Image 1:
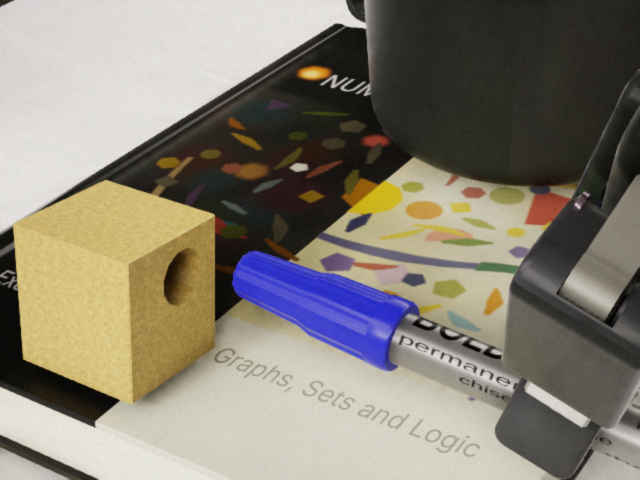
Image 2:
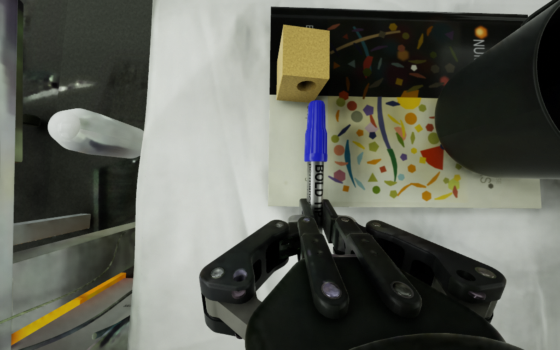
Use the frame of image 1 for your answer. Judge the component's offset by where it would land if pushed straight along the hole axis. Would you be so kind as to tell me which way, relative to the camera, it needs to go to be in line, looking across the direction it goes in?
Toward the camera

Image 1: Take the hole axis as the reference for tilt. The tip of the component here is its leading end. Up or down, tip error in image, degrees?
Up 4°

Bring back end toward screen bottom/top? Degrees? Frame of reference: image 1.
Toward screen top, 4°

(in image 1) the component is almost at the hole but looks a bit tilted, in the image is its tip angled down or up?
its tip is angled up.

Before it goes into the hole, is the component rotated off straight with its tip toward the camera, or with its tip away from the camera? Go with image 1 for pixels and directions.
It's rotated with its tip toward the camera.

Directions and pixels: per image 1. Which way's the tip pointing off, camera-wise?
Toward the camera.

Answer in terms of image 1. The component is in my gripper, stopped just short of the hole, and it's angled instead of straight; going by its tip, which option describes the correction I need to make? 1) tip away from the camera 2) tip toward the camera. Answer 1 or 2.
1

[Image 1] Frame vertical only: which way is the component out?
Toward the top
